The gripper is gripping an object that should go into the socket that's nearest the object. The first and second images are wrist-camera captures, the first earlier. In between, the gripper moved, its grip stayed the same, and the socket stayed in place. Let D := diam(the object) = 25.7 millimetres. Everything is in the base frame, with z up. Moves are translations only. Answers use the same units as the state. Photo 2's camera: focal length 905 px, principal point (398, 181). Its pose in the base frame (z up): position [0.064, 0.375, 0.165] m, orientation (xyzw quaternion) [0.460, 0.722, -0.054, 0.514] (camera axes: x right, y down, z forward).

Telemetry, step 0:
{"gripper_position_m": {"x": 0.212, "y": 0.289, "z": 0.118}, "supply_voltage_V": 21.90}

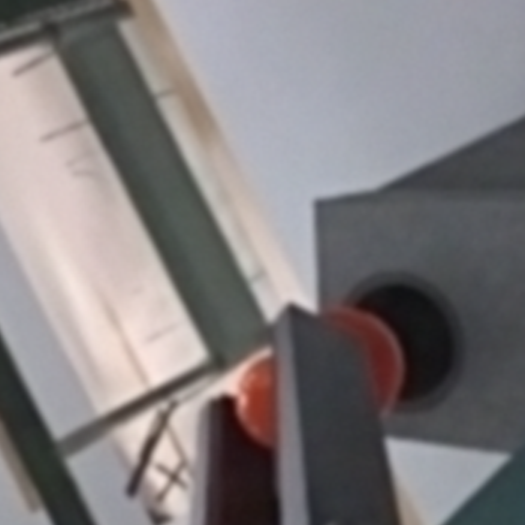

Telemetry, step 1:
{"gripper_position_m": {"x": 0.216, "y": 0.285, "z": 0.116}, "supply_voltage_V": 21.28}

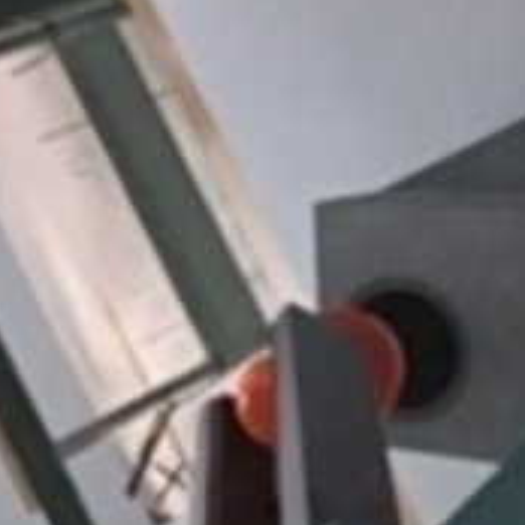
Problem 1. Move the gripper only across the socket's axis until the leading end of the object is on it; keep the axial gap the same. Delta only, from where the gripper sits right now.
{"x": -0.005, "y": 0.006, "z": -0.005}
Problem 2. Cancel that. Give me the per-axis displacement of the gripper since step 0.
{"x": 0.004, "y": -0.004, "z": -0.002}
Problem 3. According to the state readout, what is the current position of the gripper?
{"x": 0.216, "y": 0.285, "z": 0.116}
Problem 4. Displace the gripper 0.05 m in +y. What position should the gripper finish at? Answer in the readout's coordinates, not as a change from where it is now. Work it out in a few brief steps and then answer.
Now at {"x": 0.216, "y": 0.285, "z": 0.116}
Move by {"x": 0.000, "y": 0.050, "z": 0.000}
x: 0.216 + 0.000 = 0.216
y: 0.285 + 0.050 = 0.335
z: 0.116 + 0.000 = 0.116
Final answer: {"x": 0.216, "y": 0.335, "z": 0.116}
